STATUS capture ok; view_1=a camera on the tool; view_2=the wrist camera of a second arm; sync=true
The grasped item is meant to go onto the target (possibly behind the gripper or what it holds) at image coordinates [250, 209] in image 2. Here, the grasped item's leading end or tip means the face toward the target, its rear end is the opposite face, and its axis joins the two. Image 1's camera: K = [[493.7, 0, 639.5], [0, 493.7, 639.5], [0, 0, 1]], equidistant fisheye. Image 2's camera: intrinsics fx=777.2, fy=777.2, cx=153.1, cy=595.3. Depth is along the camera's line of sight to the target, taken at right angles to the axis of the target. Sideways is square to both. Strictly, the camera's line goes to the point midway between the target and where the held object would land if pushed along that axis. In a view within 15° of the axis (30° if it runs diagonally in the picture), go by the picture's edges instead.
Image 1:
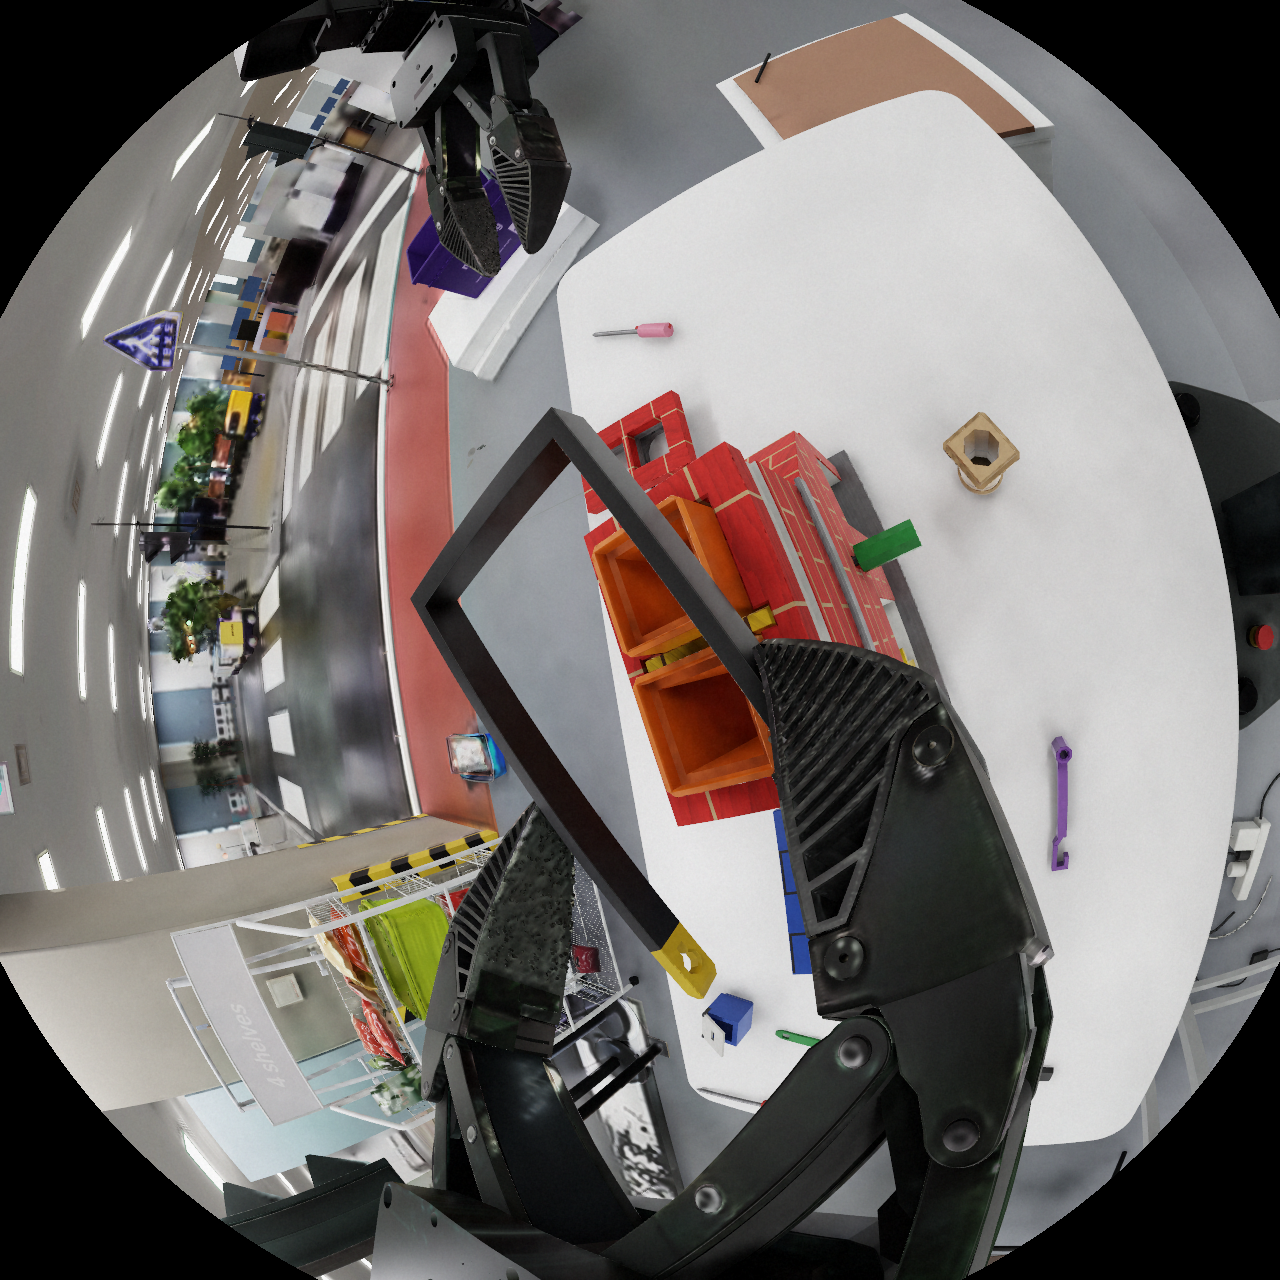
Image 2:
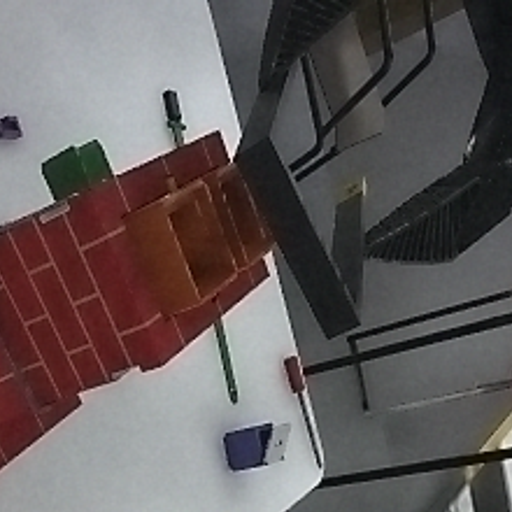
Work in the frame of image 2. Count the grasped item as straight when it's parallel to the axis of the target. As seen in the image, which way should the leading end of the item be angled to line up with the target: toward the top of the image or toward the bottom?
top

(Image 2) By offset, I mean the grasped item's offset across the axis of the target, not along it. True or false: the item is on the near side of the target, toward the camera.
True

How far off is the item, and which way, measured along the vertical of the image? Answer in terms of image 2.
2.6 mm toward the top

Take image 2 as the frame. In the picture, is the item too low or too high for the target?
It's too high in the picture.

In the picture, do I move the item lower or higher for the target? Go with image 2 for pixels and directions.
Move it lower in the picture.

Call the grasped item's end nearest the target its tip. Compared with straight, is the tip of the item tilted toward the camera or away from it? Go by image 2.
The tip is tilted 11° toward the camera.

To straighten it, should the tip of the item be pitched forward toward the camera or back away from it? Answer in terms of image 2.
The tip should be pitched back away from the camera.

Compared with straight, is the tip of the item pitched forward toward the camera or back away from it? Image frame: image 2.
The tip is pitched forward toward the camera.
